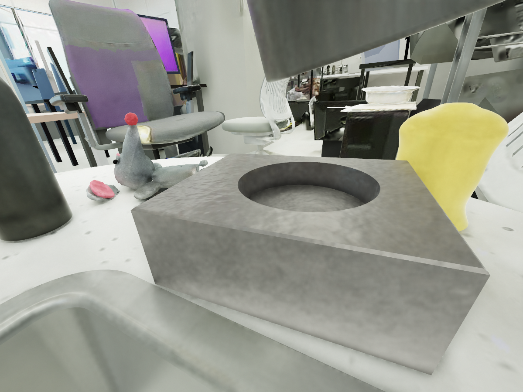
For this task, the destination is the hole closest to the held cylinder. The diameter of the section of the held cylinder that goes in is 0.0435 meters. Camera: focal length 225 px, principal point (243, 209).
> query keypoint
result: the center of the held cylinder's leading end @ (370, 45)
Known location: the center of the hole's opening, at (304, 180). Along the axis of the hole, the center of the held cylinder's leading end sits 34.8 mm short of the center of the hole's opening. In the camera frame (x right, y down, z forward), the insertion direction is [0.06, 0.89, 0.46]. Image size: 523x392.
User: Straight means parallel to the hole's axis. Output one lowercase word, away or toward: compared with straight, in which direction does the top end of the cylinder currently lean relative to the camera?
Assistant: toward

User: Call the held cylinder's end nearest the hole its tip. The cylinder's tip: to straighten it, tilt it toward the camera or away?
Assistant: Toward, by 6°.

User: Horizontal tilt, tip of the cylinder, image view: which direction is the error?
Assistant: Right

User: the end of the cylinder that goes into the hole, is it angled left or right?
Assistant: right

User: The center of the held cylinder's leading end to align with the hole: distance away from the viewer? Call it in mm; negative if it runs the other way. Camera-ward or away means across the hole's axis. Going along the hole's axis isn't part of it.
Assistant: 13.7
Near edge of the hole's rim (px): (294, 211)
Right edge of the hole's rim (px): (379, 184)
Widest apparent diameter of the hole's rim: 142 px
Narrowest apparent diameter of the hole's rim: 50 px
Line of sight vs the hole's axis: 70 degrees
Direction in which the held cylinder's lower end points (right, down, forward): [0.31, 0.83, 0.46]
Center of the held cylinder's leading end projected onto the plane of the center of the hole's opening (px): (345, 200)
